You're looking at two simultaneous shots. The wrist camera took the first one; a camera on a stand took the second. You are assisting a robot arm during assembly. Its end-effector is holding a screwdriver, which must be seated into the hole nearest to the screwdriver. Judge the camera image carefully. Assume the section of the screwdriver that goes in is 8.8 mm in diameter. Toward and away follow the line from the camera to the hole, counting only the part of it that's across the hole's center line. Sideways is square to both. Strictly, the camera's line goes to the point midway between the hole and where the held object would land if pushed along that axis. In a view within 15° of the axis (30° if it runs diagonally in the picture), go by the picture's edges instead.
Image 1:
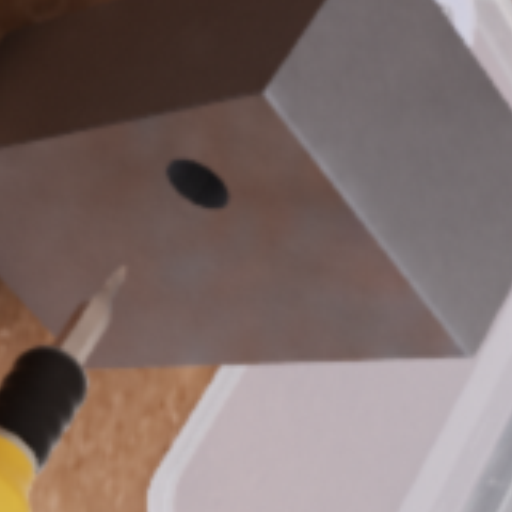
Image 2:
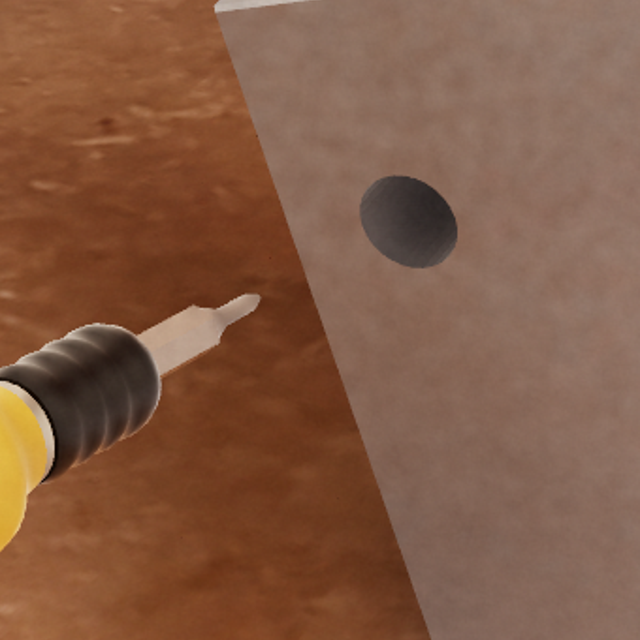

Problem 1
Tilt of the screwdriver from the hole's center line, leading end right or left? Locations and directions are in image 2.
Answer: Right
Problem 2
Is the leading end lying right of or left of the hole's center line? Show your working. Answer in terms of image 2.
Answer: Leading end at (258, 297), hole at (408, 222)
Gap along the axis ≈ 20.7 mm
Pushed straight in, it lands at (354, 188)
Its miss has a component of 62.5 px left
Scale that way ≈ 10.63 px/mm
Offset = 62.5 / 10.63 = 5.9 mm
=> Left
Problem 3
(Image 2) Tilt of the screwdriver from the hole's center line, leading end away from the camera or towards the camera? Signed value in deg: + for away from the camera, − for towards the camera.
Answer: 3
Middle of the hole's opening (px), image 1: (197, 184)
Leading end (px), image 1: (124, 267)
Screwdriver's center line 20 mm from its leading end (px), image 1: (58, 368)
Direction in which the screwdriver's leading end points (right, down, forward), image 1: [0.44, -0.63, 0.64]
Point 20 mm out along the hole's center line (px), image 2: (317, 329)
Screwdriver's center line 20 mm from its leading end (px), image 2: (122, 371)
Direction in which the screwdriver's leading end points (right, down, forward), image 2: [0.62, -0.33, 0.71]
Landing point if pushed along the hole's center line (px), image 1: (198, 158)
